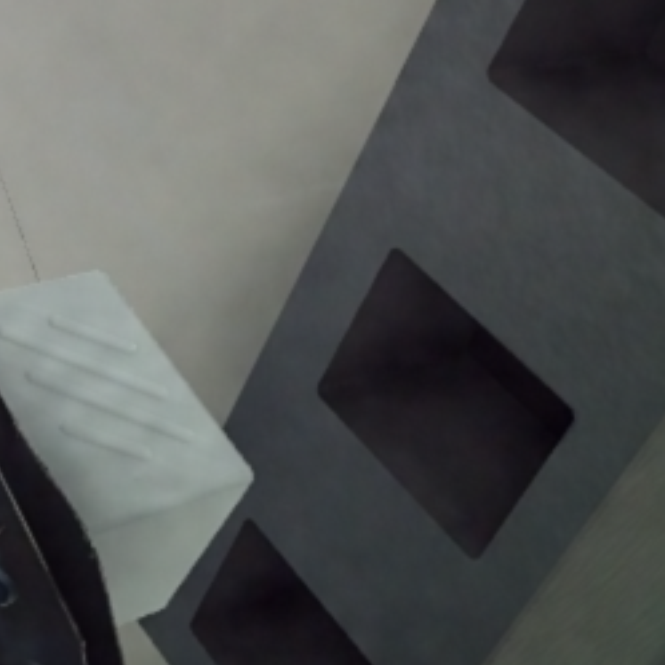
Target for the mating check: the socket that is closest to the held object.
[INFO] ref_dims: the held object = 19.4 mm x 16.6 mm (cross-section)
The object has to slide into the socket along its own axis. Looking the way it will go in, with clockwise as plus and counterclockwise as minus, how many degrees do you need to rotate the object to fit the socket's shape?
-6°

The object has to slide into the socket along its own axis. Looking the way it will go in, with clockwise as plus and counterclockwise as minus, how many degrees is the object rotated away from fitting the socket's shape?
+6°

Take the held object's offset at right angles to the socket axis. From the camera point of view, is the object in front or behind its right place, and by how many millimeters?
In front, 3.4 mm

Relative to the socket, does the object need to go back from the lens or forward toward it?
Back from the lens, 3.4 mm.

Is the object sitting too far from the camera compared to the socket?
No

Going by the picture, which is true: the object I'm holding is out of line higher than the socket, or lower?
higher
